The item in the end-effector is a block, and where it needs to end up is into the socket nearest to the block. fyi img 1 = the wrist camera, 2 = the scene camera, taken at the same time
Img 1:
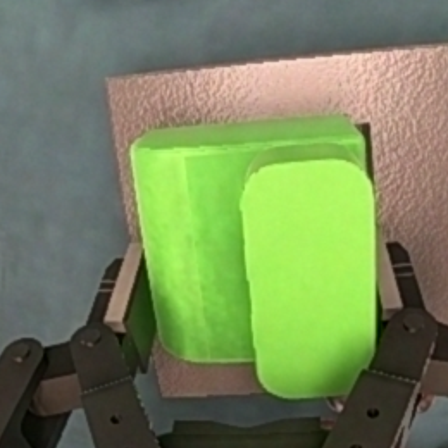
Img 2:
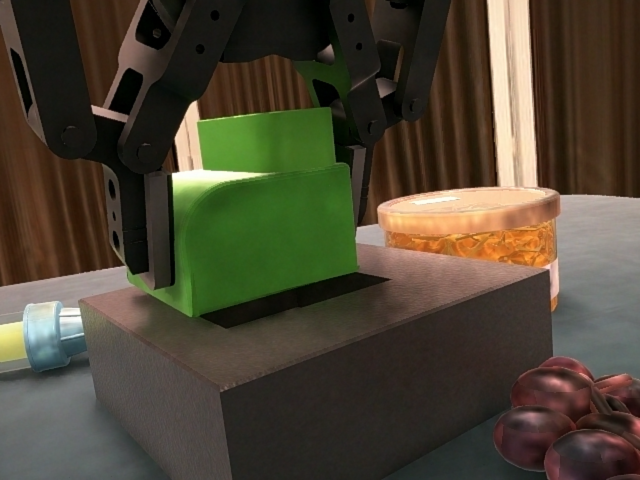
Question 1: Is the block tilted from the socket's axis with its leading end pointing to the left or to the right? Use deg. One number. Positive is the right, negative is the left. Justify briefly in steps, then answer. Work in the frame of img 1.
Leading end at x=255, y=216
50 mm back along its center line: x=244, y=283
If it were straight, that would be at x=245, y=278
The difference has a component of 0.1 px to the right
At about 4.24 px/mm, that's 0.1 / 4.24 = 0.0 mm
Its rear end leans asin(0.0 / 50) = 0° that way
=> 0

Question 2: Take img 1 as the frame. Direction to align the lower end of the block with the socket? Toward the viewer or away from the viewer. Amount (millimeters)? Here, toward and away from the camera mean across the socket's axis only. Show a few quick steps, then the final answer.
Img 1: leading end at x=255, y=216, socket at x=280, y=227
Img 2: leading end at x=239, y=276, socket at x=267, y=287
Let g be the gap along the axis, d the offset away from img 1's camera, and s the offset to the right in img 1
s ≈ -8.6 mm
In img 1 it looks -3.3 mm out along the axis: 0.31 g + 0.95 d + 0.07 s = -3.3
In img 2 it looks 5.3 mm out along the axis: 0.97 g - 0.23 d + 0.08 s = 5.3
Solving: g = 5.1 mm, d = -4.5 mm
=> Away, 4.5 mm

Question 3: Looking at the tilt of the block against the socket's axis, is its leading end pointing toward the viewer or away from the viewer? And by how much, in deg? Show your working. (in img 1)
If it were straight, the block would be seen about 17° from end-on
It's seen about 19° from end-on
Its rear end leans 19 - 17 = 2° away from the viewer, so its leading end points toward the viewer
=> Toward, 2 degrees
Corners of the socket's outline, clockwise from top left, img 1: x=173, y=141, x=370, y=122, x=379, y=303, x=199, y=318
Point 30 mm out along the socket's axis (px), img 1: x=280, y=259
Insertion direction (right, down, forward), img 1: [0.06, -0.16, 0.98]
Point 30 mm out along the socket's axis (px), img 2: x=257, y=206
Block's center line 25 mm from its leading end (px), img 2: x=230, y=208
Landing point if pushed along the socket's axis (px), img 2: x=241, y=290
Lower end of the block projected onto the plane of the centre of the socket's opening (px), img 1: x=256, y=212

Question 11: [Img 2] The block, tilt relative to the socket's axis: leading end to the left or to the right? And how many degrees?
Left, 1 degree
